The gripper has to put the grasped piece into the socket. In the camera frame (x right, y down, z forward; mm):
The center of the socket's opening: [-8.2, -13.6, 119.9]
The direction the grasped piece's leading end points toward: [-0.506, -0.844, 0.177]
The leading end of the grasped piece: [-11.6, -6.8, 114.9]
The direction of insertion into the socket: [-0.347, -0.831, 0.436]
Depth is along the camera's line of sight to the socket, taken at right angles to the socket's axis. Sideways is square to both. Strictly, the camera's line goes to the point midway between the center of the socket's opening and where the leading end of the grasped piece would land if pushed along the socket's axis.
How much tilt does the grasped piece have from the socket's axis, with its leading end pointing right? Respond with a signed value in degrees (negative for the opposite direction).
-9
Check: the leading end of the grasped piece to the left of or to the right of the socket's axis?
Left
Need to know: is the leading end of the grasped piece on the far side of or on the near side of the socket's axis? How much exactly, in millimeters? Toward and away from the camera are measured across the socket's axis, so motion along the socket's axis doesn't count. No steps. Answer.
Near side, 2.0 mm
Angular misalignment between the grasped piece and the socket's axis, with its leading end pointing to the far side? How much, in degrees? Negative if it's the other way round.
-15
